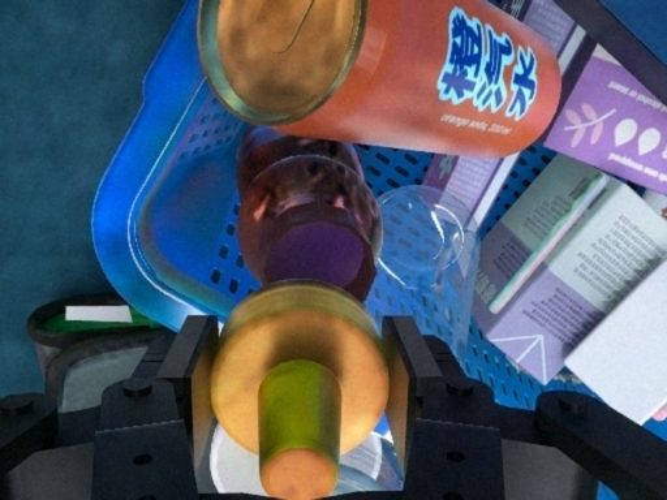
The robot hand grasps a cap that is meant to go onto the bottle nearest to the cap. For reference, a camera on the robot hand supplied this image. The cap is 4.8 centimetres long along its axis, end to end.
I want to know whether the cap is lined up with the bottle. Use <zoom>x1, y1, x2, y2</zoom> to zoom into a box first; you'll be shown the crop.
<zoom>170, 120, 550, 500</zoom>
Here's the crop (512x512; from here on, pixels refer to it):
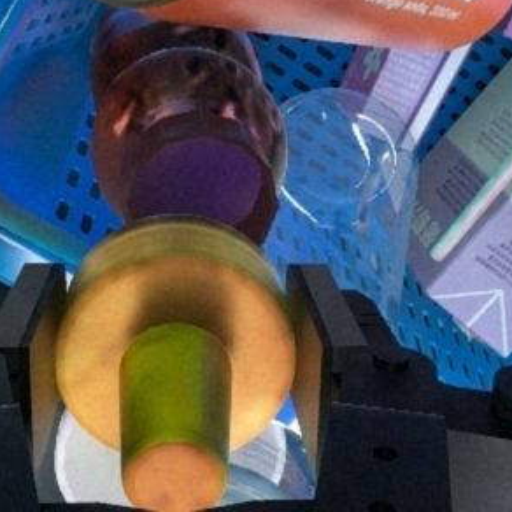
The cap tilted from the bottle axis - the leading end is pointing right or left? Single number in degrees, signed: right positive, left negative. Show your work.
Leading end at [176, 311]
30 mm back along its center line: [175, 406]
If it were straight, that would be at [186, 409]
The difference has a component of 10.2 px left
At about 6.47 px/mm, that's 10.2 / 6.47 = 1.6 mm
Its rear end leans asin(1.6 / 30) = 3° that way, so its leading end points right
Final answer: 3
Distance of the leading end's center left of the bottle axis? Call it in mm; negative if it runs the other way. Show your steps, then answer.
Leading end at [176, 311], bottle at [199, 205]
Gap along the axis ≈ 34.9 mm
Pushed straight on, it lands at [167, 232]
Its miss has a component of 35.7 px left
Scale that way ≈ 4.47 px/mm
Offset = 35.7 / 4.47 = 8.0 mm
Final answer: 8.0
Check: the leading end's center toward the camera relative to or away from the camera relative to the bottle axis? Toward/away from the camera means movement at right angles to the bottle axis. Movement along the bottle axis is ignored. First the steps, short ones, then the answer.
Leading end at [176, 311], bottle at [199, 205]
Gap along the axis ≈ 34.9 mm
Pushed straight on, it lands at [167, 232]
Its miss has a component of 22.1 px away from the camera
Scale that way ≈ 4.07 px/mm
Offset = 22.1 / 4.07 = 5.4 mm
Final answer: Away
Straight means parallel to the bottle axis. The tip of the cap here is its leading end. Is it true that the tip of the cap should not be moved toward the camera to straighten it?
No
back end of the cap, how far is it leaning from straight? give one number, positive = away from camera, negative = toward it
-2°
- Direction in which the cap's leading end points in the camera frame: [-0.05, -0.34, 0.94]
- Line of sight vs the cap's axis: 29°
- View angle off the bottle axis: 24°
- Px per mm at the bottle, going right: 4.5
